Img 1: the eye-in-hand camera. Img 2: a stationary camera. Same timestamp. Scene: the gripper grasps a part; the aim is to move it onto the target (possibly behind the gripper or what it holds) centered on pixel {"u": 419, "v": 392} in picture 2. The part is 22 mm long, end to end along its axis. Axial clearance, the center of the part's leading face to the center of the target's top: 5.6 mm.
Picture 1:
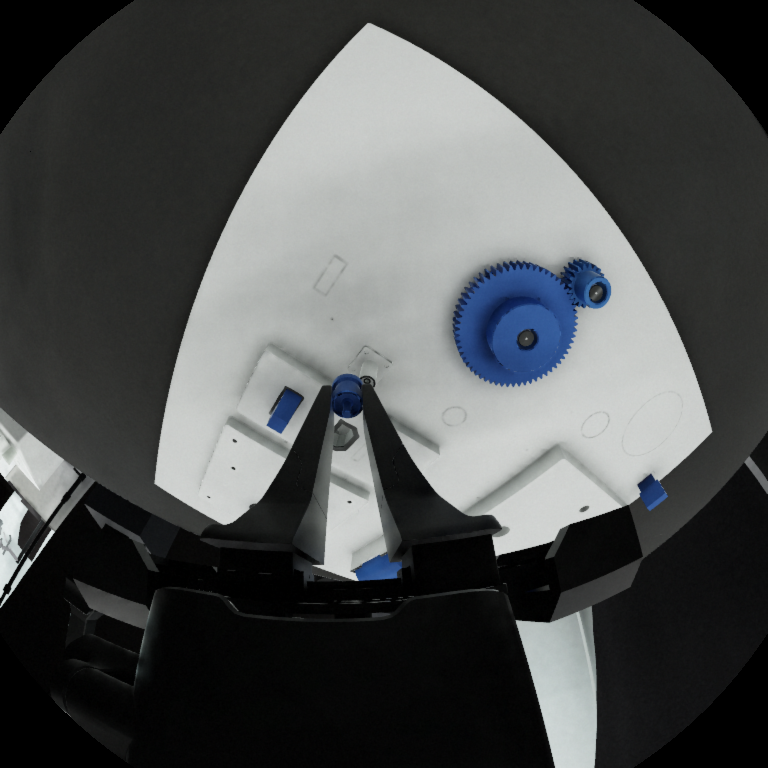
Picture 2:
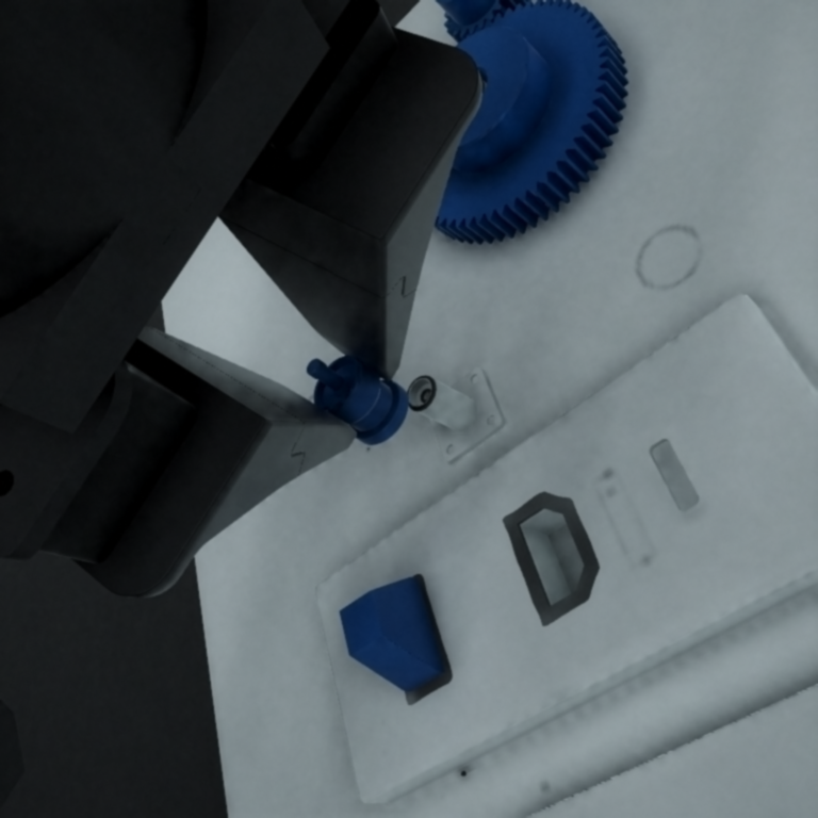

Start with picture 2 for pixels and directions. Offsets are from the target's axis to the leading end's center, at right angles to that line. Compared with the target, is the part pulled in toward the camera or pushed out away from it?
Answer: Pushed out
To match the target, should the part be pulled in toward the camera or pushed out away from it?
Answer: Pulled in
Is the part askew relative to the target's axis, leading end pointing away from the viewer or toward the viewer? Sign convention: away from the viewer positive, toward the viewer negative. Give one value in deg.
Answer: -4
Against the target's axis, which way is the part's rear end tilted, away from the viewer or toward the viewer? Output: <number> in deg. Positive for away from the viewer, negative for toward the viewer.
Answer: 4
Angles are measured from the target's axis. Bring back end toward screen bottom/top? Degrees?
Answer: Toward screen bottom, 8°
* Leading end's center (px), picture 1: (347, 387)
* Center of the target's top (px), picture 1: (366, 383)
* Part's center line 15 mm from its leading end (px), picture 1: (347, 404)
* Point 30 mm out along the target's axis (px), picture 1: (358, 424)
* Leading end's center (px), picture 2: (383, 415)
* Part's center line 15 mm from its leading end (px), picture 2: (337, 382)
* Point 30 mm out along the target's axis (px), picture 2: (322, 343)
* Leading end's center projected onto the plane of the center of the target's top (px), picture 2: (400, 423)
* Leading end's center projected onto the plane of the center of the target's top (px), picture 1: (349, 381)
